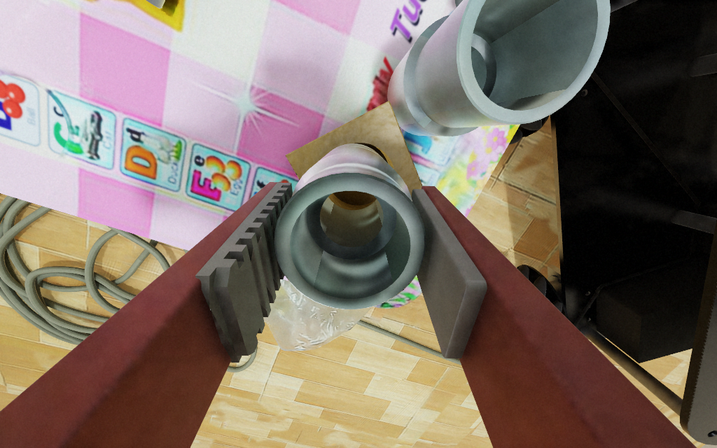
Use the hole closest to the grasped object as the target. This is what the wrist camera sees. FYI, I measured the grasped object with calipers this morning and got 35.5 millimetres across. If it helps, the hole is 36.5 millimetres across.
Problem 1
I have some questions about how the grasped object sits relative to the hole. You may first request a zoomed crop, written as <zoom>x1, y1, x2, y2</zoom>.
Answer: <zoom>230, 110, 410, 290</zoom>
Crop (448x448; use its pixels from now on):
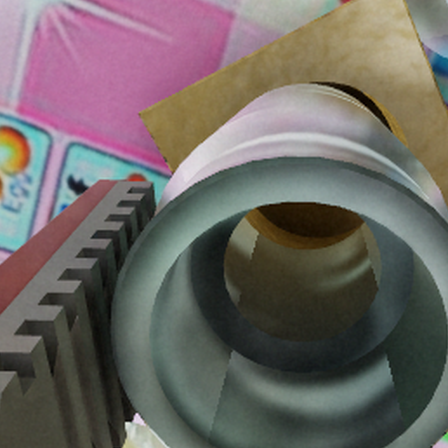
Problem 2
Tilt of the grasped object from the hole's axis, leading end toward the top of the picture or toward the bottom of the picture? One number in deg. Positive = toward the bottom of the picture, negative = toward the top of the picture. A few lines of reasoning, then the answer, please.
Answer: Leading end at (306, 178)
50 mm back along its center line: (303, 259)
If it were straight, that would be at (316, 254)
The difference has a component of 5.0 px toward the bottom of the picture
At about 7.92 px/mm, that's 5.0 / 7.92 = 0.6 mm
Its back end leans asin(0.6 / 50) = 1° that way, so its leading end points toward the top of the picture
Answer: -1
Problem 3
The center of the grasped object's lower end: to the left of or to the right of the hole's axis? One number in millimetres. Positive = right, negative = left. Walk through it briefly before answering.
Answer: Leading end at (306, 178), hole at (322, 177)
Gap along the axis ≈ 2.6 mm
Pushed straight in, it lands at (306, 176)
Its miss has a component of 16.7 px left
Scale that way ≈ 4.93 px/mm
Offset = 16.7 / 4.93 = 3.4 mm
Answer: -3.4
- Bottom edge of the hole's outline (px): (322, 263)
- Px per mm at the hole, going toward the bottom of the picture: 4.9
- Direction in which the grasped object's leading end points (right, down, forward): [-0.01, -0.36, 0.93]
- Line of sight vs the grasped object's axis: 11°
